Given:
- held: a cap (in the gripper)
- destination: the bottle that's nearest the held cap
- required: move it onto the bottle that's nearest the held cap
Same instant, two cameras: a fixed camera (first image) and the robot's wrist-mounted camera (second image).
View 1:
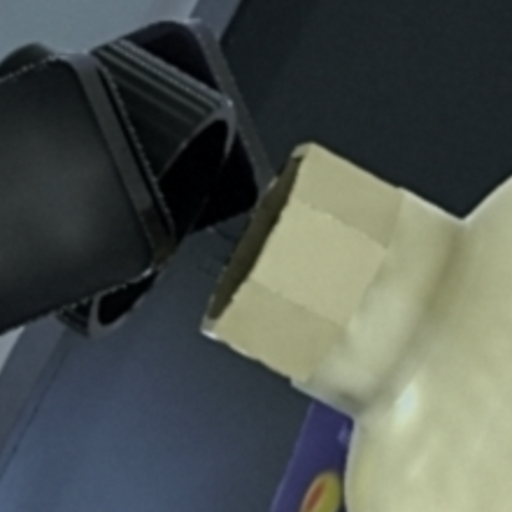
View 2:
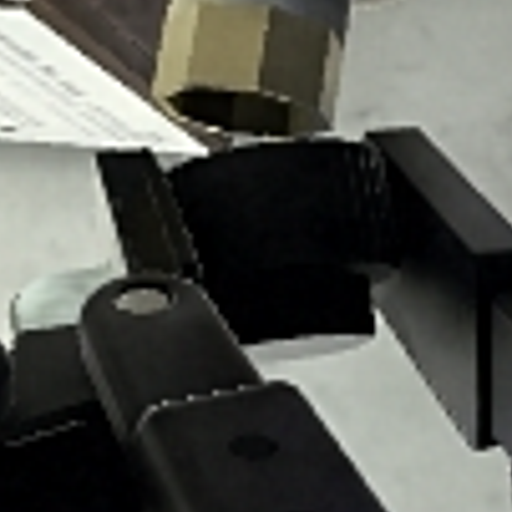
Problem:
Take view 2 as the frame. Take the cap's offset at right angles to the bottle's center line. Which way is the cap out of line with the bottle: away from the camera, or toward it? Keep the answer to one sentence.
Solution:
It is out of line toward the camera.
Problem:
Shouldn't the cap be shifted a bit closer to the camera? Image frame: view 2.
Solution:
No
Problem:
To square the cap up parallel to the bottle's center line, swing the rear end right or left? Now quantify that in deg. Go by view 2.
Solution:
18° left
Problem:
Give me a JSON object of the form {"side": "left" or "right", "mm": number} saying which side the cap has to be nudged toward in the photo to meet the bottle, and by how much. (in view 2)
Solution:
{"side": "left", "mm": 3.6}
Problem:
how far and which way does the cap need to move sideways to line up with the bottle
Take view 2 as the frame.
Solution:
3.6 mm left
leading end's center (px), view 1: [164, 222]
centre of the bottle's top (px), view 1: [254, 237]
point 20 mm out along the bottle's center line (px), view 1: [71, 139]
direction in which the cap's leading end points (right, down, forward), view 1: [0.85, 0.50, -0.18]
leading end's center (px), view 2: [262, 173]
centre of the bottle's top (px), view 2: [241, 113]
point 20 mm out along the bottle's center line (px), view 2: [215, 273]
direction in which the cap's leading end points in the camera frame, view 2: [-0.10, -0.93, 0.36]
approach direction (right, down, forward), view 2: [0.20, -0.93, 0.30]
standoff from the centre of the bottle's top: 8.0 mm
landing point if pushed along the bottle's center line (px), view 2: [272, 109]
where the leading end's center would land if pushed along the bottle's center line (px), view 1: [235, 261]
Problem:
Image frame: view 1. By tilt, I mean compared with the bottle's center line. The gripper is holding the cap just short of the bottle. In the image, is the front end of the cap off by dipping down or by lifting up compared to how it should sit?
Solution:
down
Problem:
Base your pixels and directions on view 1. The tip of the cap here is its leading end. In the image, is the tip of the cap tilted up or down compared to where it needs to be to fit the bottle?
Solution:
down
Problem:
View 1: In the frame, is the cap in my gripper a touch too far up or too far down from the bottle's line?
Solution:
down
